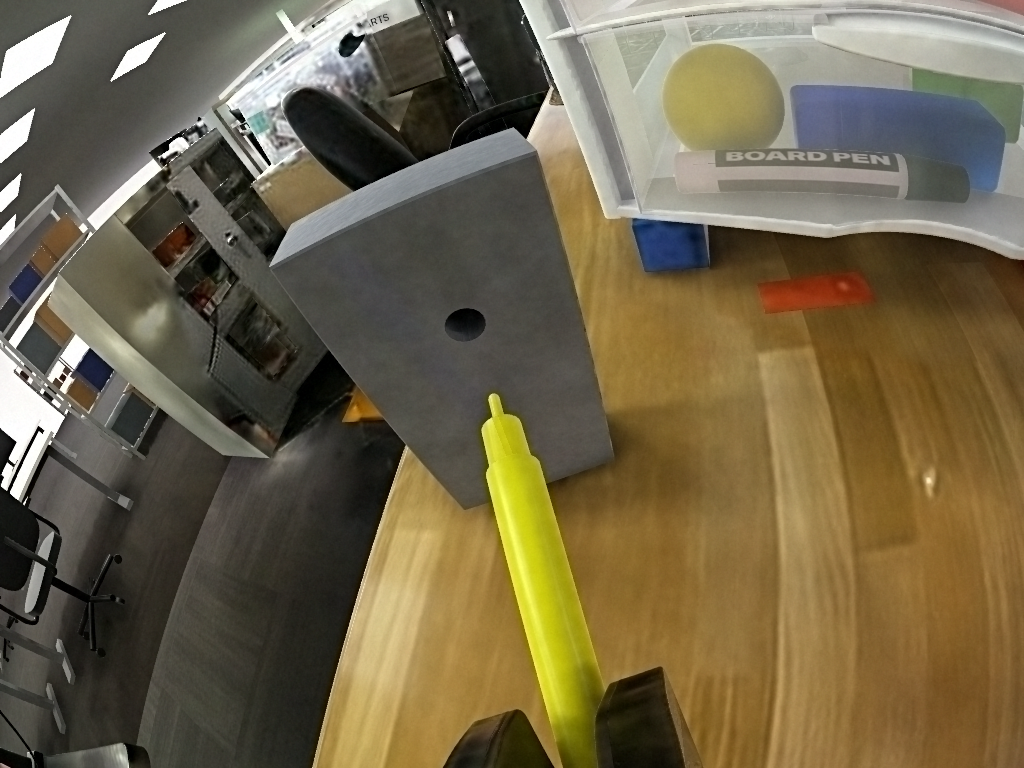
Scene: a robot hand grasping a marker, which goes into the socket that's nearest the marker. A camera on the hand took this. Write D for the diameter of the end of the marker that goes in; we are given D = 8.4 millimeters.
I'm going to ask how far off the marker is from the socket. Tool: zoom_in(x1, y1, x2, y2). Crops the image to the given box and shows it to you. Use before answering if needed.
zoom_in(320, 260, 590, 530)
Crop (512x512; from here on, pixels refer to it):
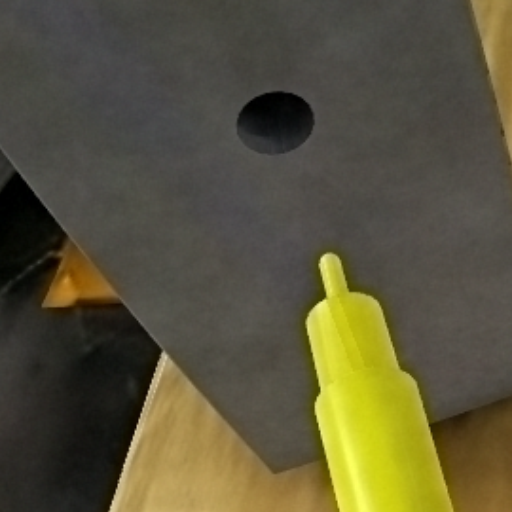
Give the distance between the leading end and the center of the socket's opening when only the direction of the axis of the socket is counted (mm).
22.8
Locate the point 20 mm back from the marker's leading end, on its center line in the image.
(363,394)
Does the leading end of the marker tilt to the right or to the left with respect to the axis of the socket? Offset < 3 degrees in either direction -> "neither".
neither
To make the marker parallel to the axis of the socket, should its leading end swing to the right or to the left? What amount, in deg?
1 degree right
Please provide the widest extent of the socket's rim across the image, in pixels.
79
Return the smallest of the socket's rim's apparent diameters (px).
62
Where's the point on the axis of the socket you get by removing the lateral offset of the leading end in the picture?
(298,242)
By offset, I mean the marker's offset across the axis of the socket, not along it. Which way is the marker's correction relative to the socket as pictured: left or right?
Left
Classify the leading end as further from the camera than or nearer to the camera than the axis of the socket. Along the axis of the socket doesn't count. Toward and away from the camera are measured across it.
Further
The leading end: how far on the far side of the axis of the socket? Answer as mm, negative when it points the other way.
3.3
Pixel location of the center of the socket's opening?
(275,124)
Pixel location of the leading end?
(327,255)
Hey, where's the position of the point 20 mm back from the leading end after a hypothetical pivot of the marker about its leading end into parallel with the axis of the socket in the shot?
(360,394)
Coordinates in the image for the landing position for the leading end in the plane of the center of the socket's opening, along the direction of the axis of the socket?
(301,137)
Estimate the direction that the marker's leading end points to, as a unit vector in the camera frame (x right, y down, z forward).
[-0.21, -0.69, 0.69]
